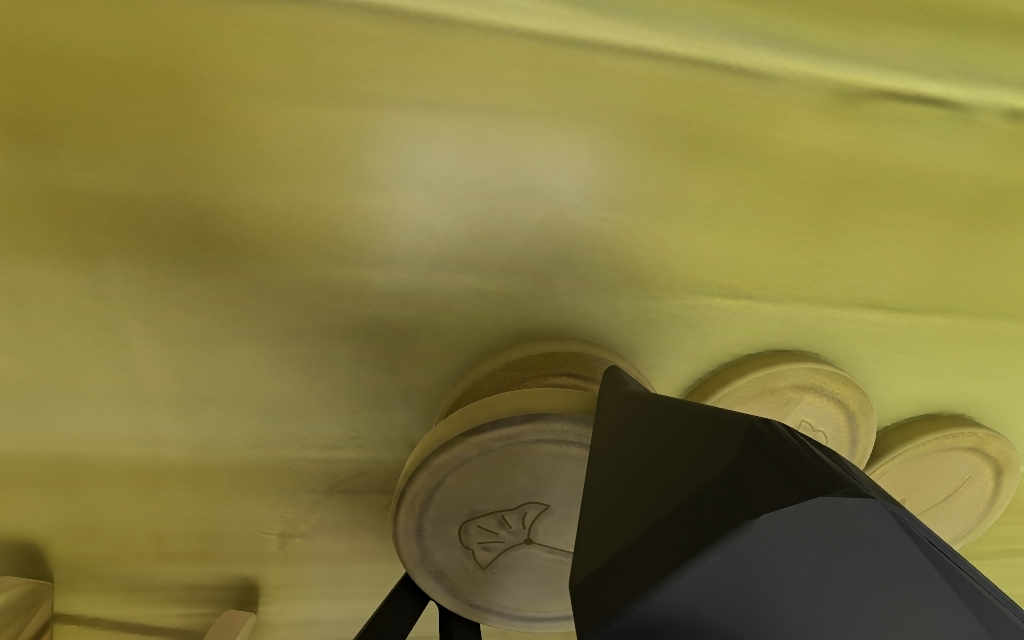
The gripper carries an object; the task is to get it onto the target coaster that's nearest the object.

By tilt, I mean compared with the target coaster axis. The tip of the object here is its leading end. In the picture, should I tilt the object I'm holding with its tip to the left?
Yes
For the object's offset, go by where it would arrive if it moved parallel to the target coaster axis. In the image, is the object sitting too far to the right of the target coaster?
No
